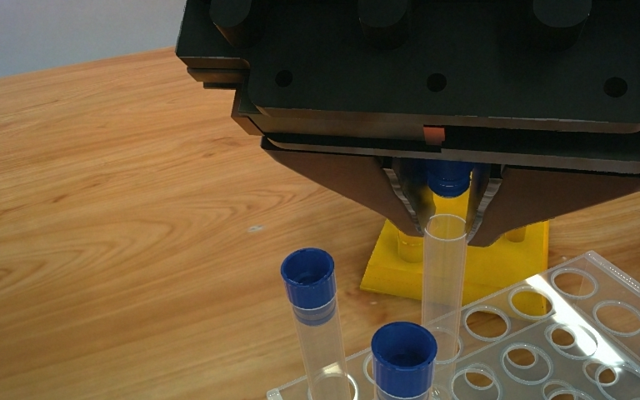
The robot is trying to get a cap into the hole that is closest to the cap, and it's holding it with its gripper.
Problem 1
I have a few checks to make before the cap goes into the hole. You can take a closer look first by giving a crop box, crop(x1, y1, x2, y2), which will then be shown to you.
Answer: crop(360, 110, 510, 260)
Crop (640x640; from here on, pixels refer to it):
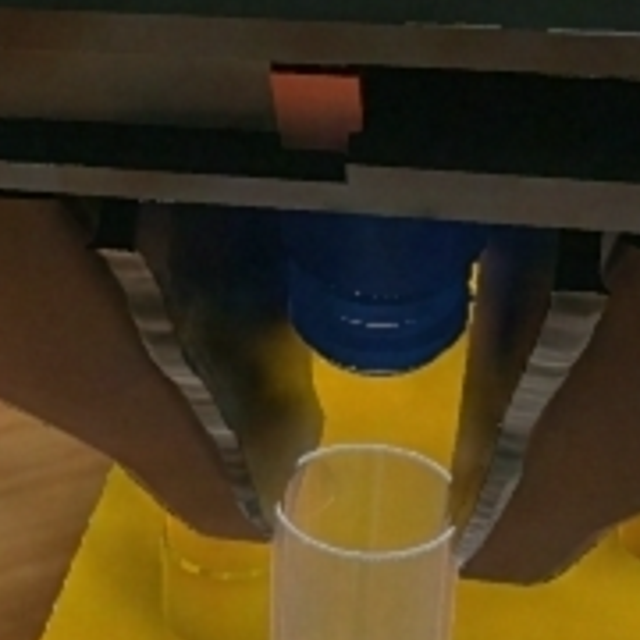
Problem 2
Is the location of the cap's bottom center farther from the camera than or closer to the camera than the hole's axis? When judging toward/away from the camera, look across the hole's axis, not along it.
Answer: Farther
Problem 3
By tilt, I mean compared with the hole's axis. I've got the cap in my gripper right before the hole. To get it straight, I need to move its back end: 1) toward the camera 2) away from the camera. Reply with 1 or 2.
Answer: 2
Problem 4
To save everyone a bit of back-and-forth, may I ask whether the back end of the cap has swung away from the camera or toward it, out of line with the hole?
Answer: Toward
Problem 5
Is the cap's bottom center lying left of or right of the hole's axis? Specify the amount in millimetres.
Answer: 0 mm
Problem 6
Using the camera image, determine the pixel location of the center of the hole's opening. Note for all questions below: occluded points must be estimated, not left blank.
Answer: (367, 499)
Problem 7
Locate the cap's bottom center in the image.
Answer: (378, 323)
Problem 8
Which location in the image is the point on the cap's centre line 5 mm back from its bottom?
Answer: (380, 266)
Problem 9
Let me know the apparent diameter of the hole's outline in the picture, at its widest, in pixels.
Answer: 181 px
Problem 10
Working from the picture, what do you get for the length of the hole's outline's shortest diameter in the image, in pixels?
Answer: 108 px
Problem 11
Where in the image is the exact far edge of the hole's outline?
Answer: (370, 446)
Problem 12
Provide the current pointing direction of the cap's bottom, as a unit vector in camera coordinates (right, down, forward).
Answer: [0.14, 0.69, 0.71]
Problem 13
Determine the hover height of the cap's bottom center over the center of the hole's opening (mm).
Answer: 12 mm
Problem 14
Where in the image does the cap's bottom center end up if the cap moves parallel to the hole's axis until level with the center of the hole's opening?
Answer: (370, 470)
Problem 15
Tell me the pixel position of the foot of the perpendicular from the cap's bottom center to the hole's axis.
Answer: (375, 351)
